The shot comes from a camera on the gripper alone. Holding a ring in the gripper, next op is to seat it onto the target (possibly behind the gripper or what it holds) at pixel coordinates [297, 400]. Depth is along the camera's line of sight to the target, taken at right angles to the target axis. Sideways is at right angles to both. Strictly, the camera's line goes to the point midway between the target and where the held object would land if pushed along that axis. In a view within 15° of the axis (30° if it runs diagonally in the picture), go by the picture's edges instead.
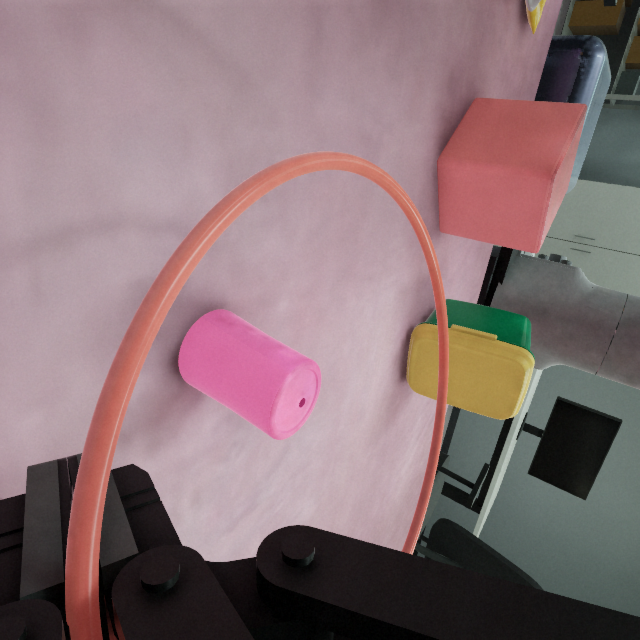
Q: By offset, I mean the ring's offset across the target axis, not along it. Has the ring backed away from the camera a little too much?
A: No
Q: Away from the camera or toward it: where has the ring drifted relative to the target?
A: Toward it
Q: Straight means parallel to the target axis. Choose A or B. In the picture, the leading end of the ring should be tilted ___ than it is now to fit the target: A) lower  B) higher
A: B
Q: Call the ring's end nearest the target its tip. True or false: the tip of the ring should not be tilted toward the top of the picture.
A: False
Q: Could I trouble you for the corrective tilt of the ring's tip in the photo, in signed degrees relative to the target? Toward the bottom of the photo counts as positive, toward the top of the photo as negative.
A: -11°
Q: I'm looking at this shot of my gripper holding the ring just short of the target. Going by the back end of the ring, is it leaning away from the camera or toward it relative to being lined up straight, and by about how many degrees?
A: Toward the camera, 9°
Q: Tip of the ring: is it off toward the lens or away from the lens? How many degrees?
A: Away from the lens, 9°
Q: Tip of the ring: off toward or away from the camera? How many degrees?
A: Away, 9°
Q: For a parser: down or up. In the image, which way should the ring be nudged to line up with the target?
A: up
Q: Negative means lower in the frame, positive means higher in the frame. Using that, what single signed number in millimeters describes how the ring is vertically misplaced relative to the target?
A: -2.9 mm
